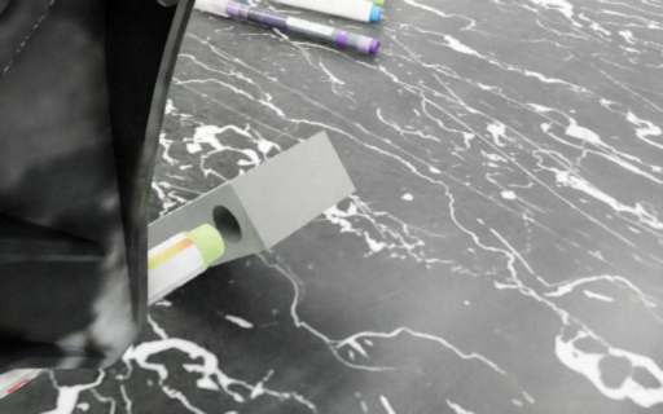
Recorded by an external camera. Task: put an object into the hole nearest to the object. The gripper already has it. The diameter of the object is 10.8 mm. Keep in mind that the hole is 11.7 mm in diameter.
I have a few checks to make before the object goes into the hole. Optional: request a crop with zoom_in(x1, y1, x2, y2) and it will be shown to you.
zoom_in(130, 170, 310, 350)
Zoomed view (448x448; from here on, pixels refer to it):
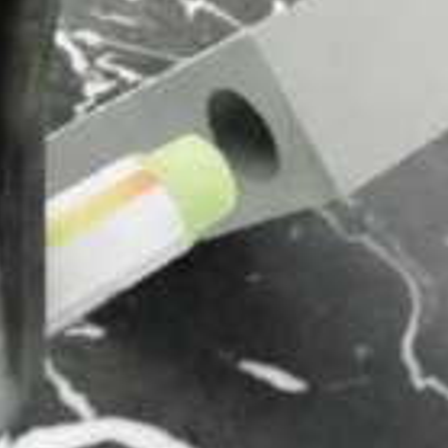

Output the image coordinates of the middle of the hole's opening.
(242, 136)

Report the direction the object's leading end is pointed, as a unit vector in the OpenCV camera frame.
[0.66, -0.43, 0.62]

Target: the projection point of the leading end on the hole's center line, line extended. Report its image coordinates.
(173, 178)

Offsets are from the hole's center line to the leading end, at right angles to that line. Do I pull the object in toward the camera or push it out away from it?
Push it out away from the camera, 7.6 mm.

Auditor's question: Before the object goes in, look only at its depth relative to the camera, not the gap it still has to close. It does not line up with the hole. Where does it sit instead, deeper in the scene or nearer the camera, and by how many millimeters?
Nearer the camera, 7.6 mm

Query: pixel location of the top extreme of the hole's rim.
(214, 90)

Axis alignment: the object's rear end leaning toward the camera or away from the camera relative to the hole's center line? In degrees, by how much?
0°

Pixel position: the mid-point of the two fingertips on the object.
(11, 264)

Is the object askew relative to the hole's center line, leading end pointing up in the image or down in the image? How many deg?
0°

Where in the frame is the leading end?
(209, 172)

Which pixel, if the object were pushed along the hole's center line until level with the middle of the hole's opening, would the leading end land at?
(280, 129)

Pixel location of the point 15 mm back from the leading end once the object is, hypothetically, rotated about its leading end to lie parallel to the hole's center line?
(85, 246)
